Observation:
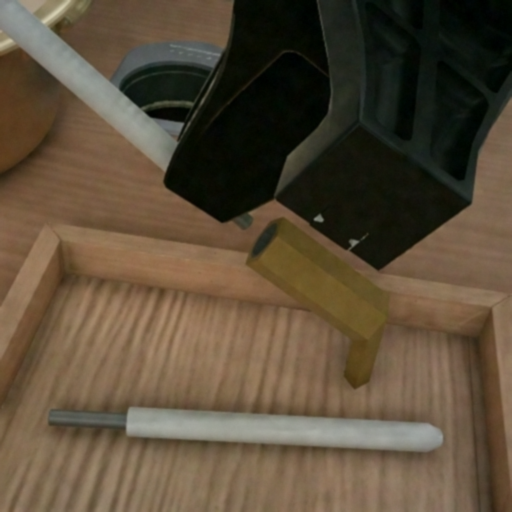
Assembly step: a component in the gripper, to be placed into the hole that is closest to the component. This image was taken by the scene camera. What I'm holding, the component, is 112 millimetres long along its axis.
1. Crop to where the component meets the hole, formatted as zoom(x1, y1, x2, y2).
zoom(190, 180, 290, 280)
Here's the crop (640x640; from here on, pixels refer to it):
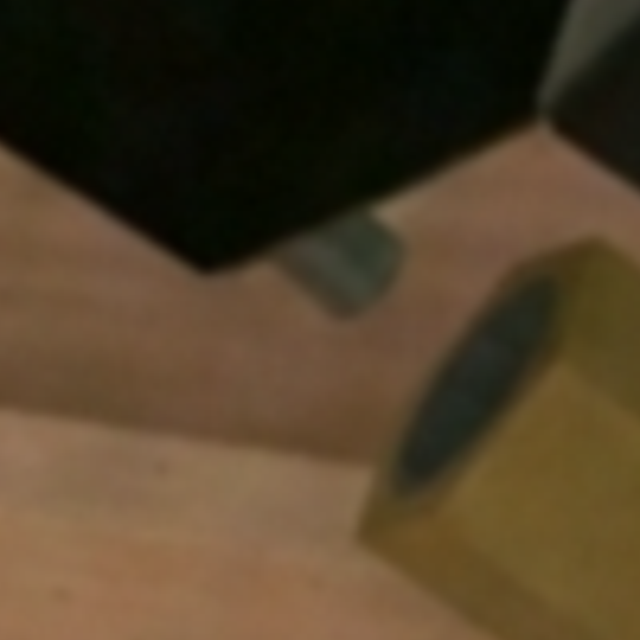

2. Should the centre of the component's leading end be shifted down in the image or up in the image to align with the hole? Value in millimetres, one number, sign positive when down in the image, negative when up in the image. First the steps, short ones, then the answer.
Leading end at (373, 283), hole at (473, 386)
Gap along the axis ≈ 6.0 mm
Pushed straight in, it lands at (478, 360)
Its miss has a component of 24.5 px up in the image
Scale that way ≈ 22.65 px/mm
Offset = 24.5 / 22.65 = 1.1 mm
Final answer: 1.1

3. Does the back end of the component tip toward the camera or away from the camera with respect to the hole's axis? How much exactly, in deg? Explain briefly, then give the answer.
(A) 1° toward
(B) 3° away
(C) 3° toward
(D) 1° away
Leading end at (373, 283)
10 mm back along its center line: (207, 139)
If it were straight, that would be at (193, 152)
The difference has a component of 3.0 px toward the camera
At about 4.81 px/mm, that's 3.0 / 4.81 = 0.6 mm
Its back end leans asin(0.6 / 10) = 3° that way, so its leading end points away from the camera
Final answer: C

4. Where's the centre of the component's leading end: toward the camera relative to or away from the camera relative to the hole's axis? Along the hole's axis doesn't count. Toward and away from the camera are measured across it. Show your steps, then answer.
Leading end at (373, 283), hole at (473, 386)
Gap along the axis ≈ 6.0 mm
Pushed straight in, it lands at (478, 360)
Its miss has a component of 10.7 px away from the camera
Scale that way ≈ 6.26 px/mm
Offset = 10.7 / 6.26 = 1.7 mm
Final answer: Away

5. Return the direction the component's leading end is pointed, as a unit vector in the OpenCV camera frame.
[0.71, 0.61, 0.34]
